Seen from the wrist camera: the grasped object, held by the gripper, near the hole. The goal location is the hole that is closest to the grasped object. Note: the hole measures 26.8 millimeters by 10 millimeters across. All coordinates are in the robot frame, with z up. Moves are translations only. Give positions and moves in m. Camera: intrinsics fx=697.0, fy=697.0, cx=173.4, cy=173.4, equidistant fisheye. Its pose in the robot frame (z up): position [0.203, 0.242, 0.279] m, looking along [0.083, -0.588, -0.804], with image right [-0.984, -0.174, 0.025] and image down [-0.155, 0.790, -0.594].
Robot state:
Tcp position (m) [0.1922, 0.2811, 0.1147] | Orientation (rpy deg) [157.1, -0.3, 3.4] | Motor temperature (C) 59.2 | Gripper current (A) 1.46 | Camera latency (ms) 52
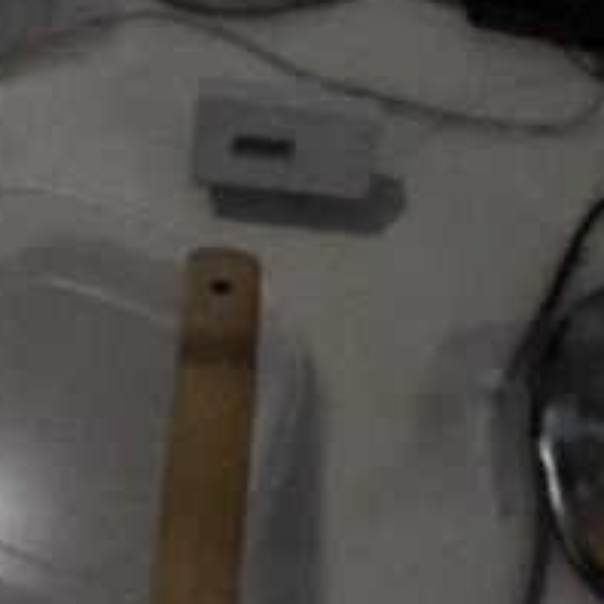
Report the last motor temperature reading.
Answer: 59.2 C

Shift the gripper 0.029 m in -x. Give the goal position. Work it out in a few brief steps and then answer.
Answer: Now at [0.1922, 0.2811, 0.1147]
Move by [-0.0290, 0.0000, 0.0000]
x: 0.1922 - 0.0290 = 0.1632
y: 0.2811 + 0.0000 = 0.2811
z: 0.1147 + 0.0000 = 0.1147
Final answer: [0.1632, 0.2811, 0.1147]
